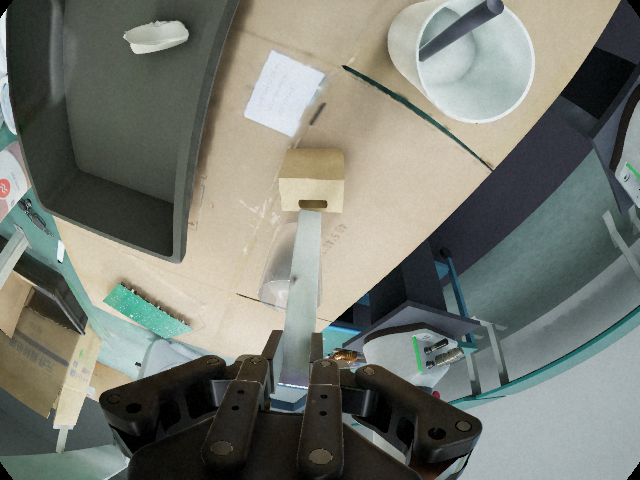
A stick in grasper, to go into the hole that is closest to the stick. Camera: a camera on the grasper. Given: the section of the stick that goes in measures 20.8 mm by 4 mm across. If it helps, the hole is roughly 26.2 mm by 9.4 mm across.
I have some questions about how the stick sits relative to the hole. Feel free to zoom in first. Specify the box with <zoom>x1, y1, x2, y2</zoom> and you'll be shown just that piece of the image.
<zoom>280, 180, 380, 280</zoom>
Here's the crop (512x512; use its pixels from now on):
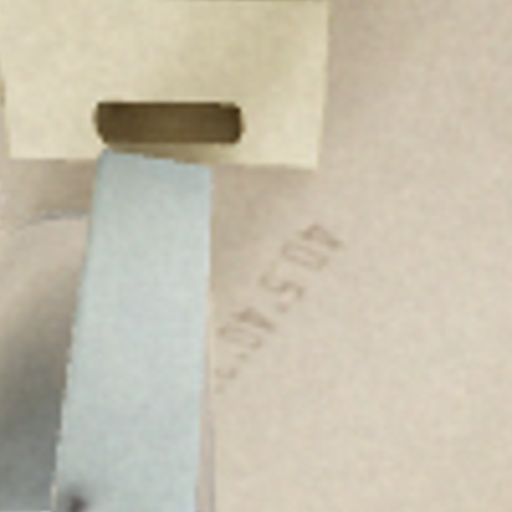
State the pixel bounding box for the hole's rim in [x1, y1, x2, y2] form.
[93, 100, 244, 145]
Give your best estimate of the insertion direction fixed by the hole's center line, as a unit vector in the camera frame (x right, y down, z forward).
[0.04, -0.72, 0.69]
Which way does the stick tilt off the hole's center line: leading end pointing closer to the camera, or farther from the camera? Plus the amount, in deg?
closer, 1.3°
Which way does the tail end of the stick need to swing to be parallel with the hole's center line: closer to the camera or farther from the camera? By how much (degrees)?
closer, 1.3°
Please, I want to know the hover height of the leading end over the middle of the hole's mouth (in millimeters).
1.5 mm
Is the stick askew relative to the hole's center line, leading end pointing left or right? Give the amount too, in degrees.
right, 0.1°
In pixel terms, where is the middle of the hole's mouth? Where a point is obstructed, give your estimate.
[168, 122]
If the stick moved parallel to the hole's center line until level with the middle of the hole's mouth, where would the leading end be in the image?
[155, 159]
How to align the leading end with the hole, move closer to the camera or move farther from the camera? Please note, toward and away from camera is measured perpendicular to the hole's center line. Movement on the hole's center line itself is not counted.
closer
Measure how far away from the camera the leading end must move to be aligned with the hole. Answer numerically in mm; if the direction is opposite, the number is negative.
-8.5
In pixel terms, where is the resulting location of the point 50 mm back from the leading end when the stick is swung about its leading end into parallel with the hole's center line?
[132, 379]
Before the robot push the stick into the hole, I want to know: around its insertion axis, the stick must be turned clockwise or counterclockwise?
Counterclockwise
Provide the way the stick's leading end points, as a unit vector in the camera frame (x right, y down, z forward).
[0.05, -0.74, 0.68]
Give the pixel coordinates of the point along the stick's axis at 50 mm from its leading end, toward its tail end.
[131, 384]
